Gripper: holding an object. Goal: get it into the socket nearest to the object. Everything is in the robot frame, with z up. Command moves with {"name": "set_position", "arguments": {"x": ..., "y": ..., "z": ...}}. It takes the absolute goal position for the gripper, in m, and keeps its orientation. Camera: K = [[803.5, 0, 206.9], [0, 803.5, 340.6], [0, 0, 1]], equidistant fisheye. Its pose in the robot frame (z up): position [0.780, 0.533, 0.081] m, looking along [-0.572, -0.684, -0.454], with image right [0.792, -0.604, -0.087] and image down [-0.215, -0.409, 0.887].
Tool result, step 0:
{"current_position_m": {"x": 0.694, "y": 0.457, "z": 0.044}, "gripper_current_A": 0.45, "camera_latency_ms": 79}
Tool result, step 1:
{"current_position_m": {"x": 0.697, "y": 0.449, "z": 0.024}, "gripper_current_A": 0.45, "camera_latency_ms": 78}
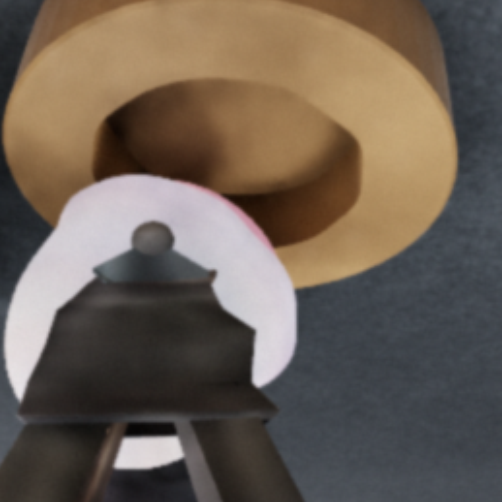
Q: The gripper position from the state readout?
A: {"x": 0.697, "y": 0.449, "z": 0.024}

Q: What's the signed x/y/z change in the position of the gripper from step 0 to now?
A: {"x": 0.003, "y": -0.008, "z": -0.020}

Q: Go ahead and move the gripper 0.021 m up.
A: {"name": "set_position", "arguments": {"x": 0.697, "y": 0.449, "z": 0.045}}
